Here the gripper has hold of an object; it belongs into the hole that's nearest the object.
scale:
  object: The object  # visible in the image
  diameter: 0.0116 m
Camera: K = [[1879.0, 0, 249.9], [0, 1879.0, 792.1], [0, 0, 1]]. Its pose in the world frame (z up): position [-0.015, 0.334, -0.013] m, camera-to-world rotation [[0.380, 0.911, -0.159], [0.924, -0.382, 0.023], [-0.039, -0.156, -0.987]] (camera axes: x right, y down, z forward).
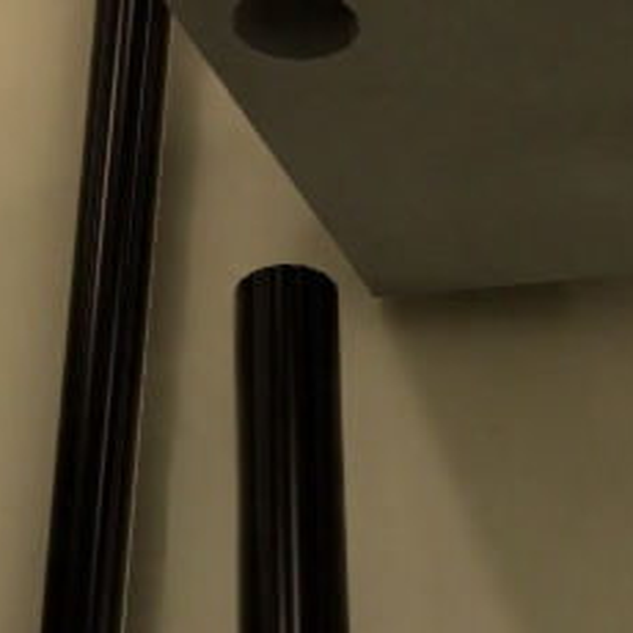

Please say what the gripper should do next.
Tilt the object's rear end 4° left and 12° to the far side, pivoting on its leading end. Move the object 0.9 mm left and 6.4 mm to the near side. Then push it straight in.
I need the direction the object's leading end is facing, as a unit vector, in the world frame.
[-0.91, 0.35, -0.20]
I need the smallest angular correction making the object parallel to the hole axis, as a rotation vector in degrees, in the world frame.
[5, 10, -5]
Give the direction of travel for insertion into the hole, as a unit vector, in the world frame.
[-0.90, 0.44, 0.00]
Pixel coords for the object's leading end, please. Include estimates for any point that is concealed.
(285, 296)
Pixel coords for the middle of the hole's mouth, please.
(295, 24)
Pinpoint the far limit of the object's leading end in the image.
(284, 327)
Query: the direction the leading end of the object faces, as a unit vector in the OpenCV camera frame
[-0.01, -0.94, 0.35]
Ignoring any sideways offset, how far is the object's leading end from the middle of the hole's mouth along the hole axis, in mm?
27.9 mm
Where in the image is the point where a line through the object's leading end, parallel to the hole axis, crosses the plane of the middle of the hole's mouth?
(301, 57)
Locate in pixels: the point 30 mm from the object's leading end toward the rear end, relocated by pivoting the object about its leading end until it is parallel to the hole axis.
(268, 564)
